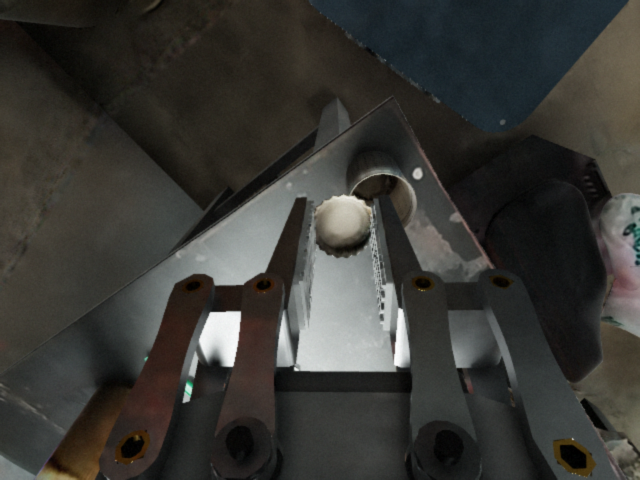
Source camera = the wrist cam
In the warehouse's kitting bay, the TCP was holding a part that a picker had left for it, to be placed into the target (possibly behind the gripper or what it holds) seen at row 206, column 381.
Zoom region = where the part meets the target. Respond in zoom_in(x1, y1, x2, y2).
zoom_in(210, 60, 490, 340)
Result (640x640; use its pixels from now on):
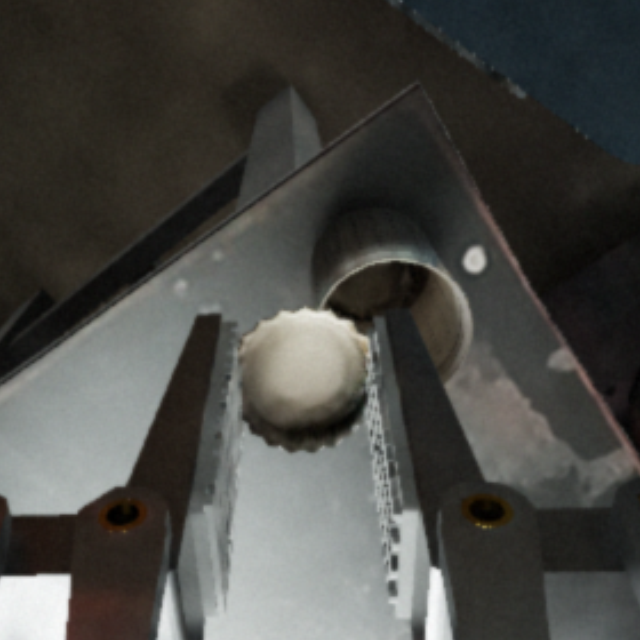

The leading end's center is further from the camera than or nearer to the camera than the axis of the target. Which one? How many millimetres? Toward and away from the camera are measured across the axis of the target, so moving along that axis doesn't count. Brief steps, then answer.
Leading end at [304, 371], target at [391, 335]
Gap along the axis ≈ 35.9 mm
Pushed straight in, it lands at [300, 307]
Its miss has a component of 44.5 px nearer to the camera
Scale that way ≈ 3.99 px/mm
Offset = 44.5 / 3.99 = 11.2 mm
So: nearer, 11.2 mm

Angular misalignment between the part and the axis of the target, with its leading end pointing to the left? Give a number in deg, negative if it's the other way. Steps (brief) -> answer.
Leading end at [304, 371]
10 mm back along its center line: [303, 391]
If it were straight, that would be at [305, 394]
The difference has a component of 0.6 px to the left
At about 5.49 px/mm, that's 0.6 / 5.49 = 0.1 mm
Its back end leans asin(0.1 / 10) = 1° that way, so its leading end points to the right
So: -1

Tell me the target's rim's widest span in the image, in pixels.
158 px

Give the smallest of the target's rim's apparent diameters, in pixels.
143 px

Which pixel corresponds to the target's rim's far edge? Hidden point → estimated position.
[402, 403]

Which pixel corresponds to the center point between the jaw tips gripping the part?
[304, 373]

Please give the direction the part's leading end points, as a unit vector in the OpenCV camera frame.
[0.06, -0.40, 0.92]
